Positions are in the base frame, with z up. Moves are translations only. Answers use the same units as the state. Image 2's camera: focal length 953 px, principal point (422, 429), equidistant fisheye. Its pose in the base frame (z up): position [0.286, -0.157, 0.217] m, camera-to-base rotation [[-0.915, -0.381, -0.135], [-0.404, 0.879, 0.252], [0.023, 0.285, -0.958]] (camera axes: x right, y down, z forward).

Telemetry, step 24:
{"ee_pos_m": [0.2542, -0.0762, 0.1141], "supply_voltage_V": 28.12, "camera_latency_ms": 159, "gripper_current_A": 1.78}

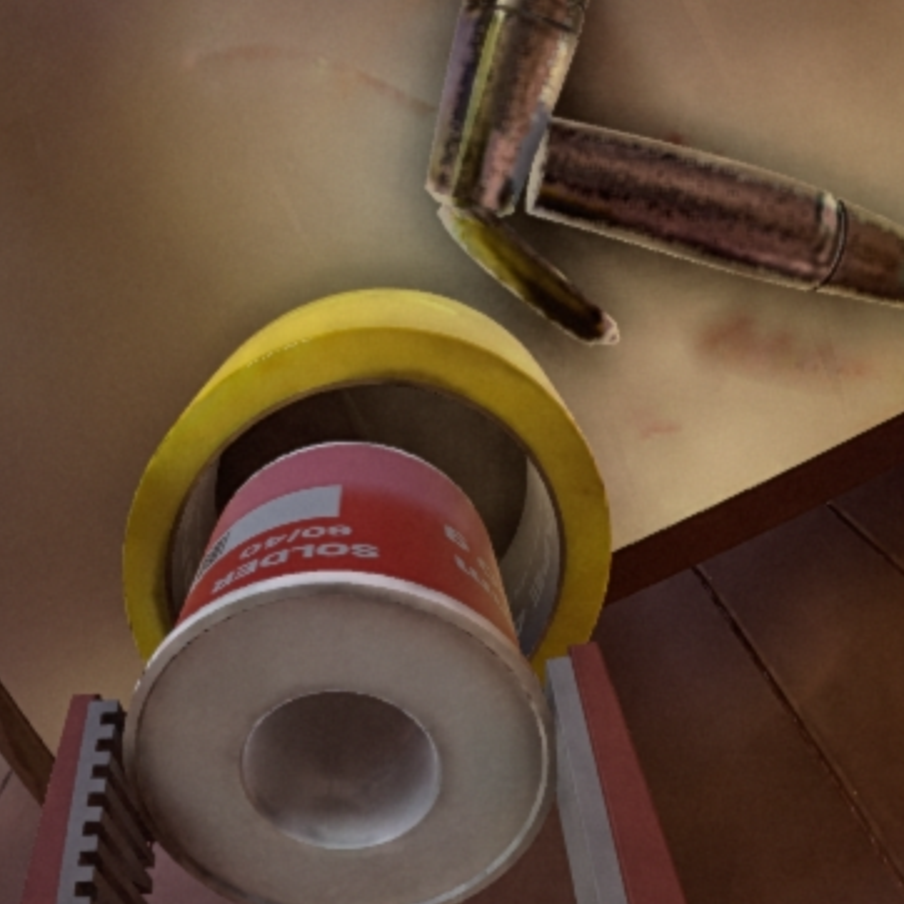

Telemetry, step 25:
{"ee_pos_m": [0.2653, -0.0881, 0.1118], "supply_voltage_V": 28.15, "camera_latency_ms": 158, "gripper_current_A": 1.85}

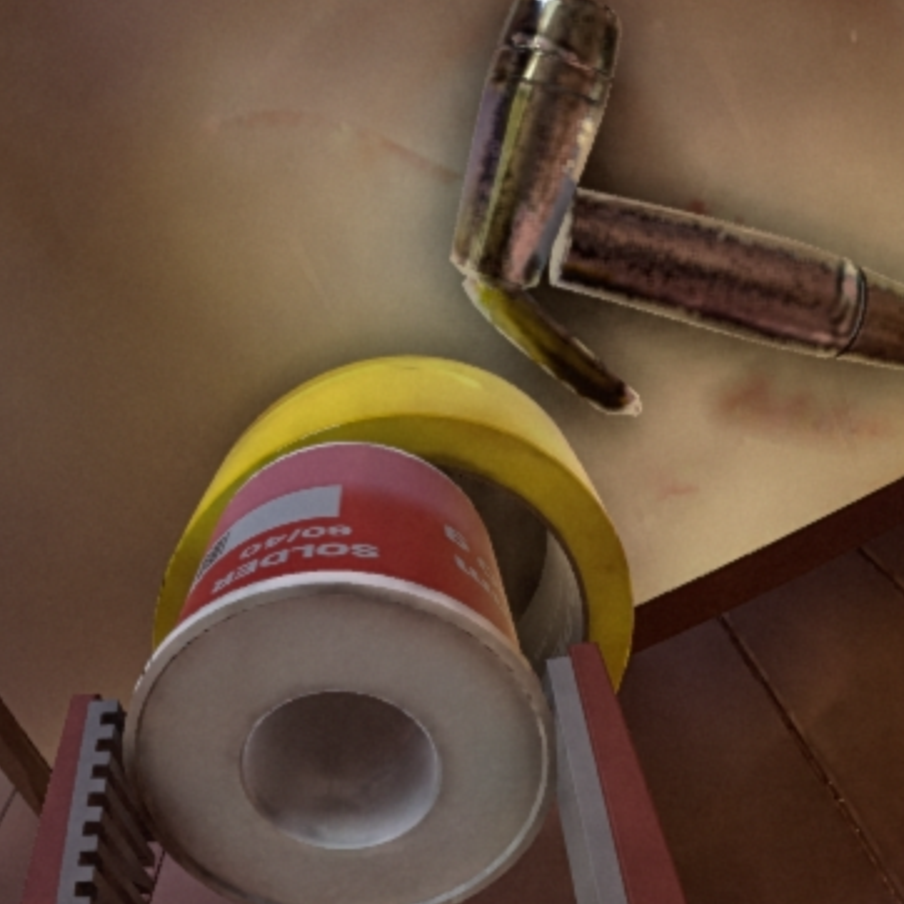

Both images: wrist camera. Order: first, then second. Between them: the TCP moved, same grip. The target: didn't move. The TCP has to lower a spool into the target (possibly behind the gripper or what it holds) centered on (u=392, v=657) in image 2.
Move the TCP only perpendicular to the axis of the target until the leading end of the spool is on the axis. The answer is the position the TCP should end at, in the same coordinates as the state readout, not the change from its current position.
[0.2494, -0.0695, 0.1118]
